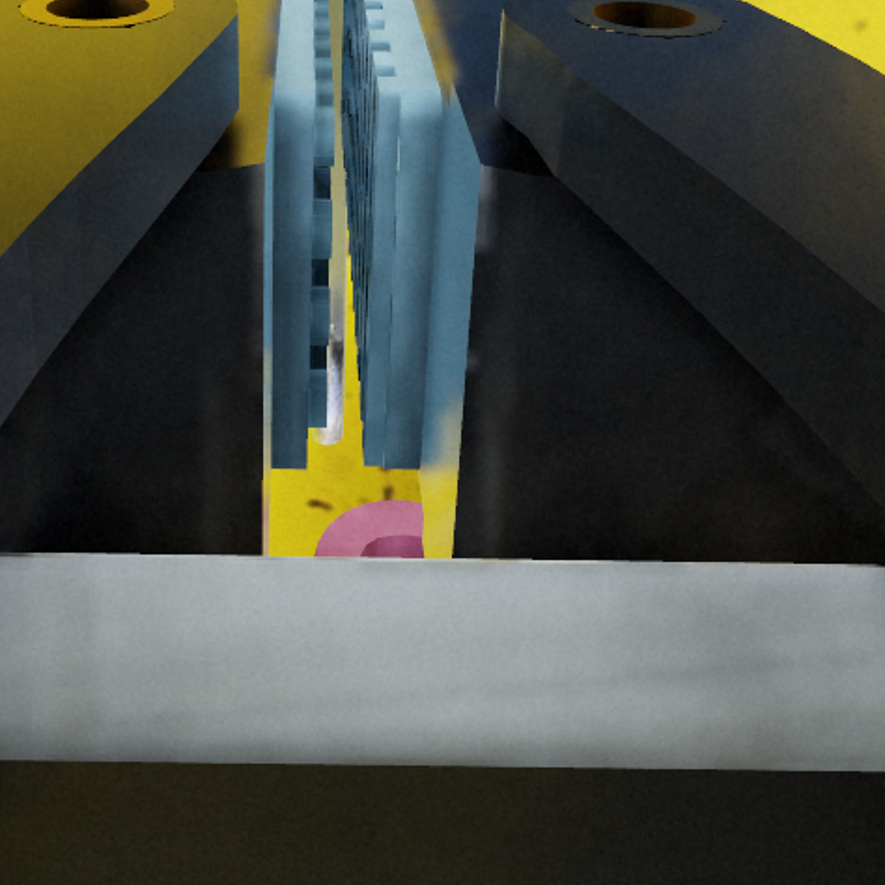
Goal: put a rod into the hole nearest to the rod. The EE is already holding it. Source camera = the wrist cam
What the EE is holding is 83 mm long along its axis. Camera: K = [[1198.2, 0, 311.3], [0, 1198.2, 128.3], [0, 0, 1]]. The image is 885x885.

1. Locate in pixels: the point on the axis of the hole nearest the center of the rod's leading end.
[410, 469]
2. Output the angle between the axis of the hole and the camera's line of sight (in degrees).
46°
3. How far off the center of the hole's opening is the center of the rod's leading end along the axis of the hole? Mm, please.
13 mm
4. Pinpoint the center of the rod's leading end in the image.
[326, 438]
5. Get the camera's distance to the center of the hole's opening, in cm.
13.8 cm
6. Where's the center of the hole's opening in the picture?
[403, 560]
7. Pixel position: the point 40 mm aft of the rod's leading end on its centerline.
[340, 72]
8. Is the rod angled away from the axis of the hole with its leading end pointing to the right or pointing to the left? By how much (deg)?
right, 1°
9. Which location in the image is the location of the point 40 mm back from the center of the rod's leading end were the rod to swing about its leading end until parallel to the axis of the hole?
[343, 94]
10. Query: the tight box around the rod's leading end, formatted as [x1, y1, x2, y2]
[311, 430, 342, 446]
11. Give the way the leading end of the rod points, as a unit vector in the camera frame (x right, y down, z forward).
[-0.03, 0.97, 0.26]
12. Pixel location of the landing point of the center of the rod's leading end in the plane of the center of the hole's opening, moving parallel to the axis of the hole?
[322, 529]
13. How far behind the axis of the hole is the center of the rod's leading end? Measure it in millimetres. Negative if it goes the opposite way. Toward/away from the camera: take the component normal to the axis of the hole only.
+4
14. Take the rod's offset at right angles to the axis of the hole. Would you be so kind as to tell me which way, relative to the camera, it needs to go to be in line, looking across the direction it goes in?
Toward the camera
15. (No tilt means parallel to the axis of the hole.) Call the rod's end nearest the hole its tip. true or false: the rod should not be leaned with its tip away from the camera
false
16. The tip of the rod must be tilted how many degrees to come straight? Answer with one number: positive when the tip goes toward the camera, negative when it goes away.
-10°
